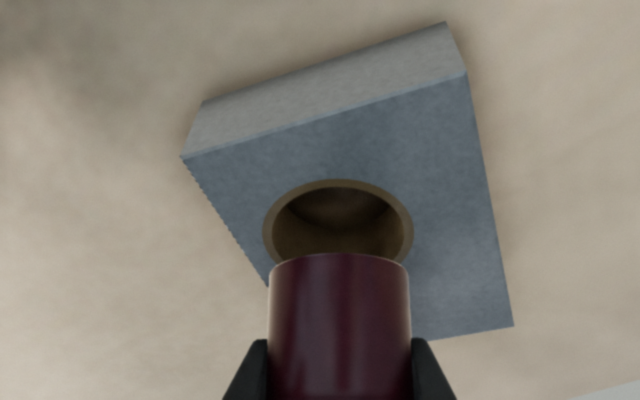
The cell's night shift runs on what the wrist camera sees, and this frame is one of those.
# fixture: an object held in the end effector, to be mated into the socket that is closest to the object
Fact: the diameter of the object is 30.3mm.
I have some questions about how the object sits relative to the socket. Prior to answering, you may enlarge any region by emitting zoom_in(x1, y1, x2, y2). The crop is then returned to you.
zoom_in(170, 20, 550, 400)
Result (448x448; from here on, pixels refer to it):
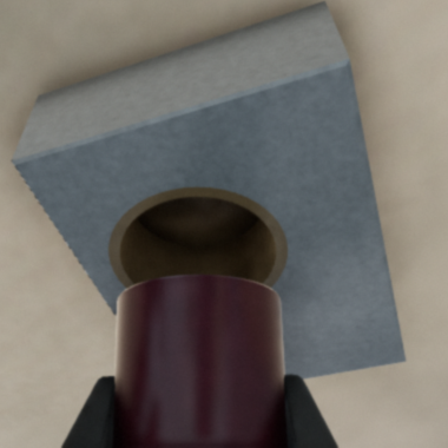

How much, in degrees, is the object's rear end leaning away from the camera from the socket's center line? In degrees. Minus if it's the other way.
22

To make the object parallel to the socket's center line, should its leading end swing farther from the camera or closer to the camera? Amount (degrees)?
22 deg farther

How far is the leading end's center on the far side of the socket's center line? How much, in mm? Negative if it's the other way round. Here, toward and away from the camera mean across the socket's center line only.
-1
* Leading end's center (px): (198, 302)
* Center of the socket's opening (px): (197, 256)
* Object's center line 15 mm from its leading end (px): (199, 384)
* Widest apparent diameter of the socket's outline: 156 px
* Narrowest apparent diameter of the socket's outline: 110 px
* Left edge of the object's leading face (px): (117, 302)
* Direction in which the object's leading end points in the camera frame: [0.01, -0.89, 0.45]
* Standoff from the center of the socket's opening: 13 mm
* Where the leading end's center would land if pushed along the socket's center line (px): (198, 254)
